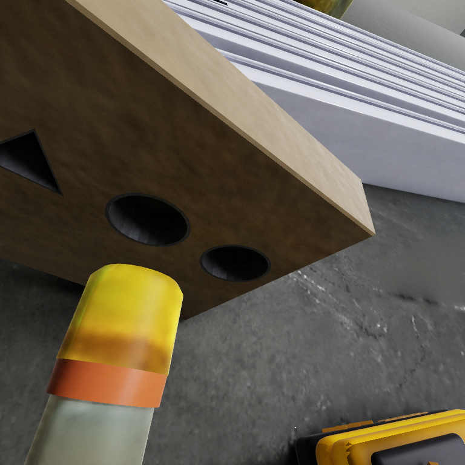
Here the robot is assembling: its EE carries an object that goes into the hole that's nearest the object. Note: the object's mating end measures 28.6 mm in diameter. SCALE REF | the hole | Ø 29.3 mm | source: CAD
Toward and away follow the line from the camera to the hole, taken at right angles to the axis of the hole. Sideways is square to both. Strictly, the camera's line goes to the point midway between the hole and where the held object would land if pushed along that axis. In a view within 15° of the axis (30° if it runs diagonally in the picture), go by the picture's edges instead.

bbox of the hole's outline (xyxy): [108, 195, 187, 244]
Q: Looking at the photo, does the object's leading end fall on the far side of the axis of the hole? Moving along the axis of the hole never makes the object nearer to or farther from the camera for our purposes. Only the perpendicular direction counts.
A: no
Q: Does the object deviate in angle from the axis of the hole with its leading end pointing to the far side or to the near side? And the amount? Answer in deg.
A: near side, 8°
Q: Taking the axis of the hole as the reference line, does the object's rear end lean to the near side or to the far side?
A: far side
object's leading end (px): (140, 279)
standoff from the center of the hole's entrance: 26.5 mm
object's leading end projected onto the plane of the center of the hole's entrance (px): (159, 215)
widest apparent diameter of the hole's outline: 81 px
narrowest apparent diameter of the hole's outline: 45 px
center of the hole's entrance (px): (148, 222)
